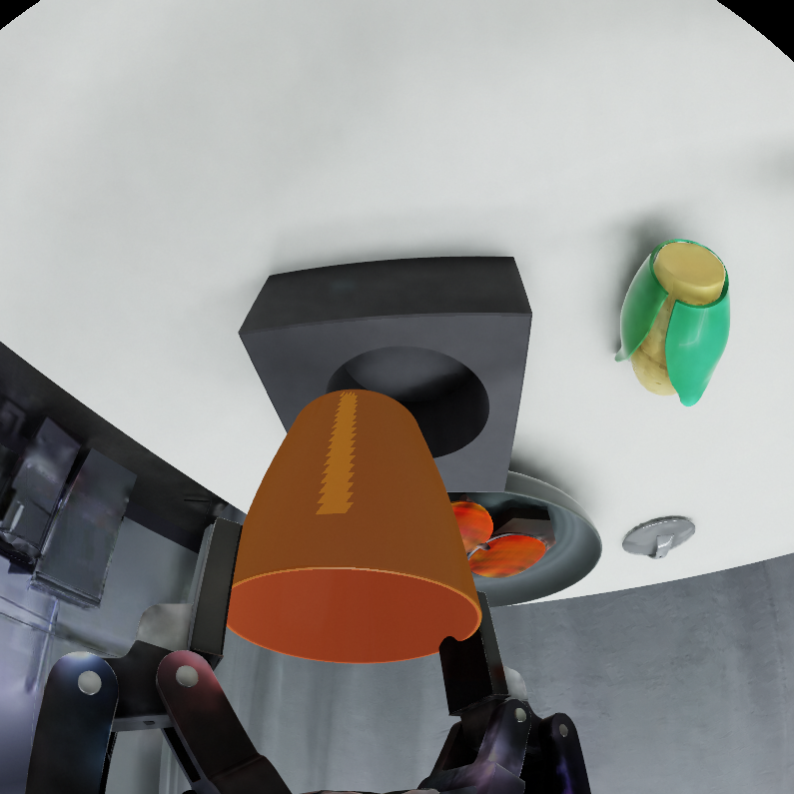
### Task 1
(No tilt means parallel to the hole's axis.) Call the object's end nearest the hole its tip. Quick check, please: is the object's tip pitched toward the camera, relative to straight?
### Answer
No
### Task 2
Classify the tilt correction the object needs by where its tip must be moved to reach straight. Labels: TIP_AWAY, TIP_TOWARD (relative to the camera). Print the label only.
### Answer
TIP_TOWARD
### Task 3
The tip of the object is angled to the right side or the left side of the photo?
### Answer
It is angled to the left side.
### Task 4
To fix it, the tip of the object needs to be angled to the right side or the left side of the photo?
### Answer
It needs to be angled to the right side.
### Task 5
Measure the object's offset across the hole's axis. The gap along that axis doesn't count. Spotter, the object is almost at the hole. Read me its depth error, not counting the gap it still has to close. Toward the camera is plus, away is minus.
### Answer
-4.1 mm
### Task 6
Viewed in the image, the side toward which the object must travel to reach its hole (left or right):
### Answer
Right
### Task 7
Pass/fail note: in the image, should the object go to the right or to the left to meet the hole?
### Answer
To the right
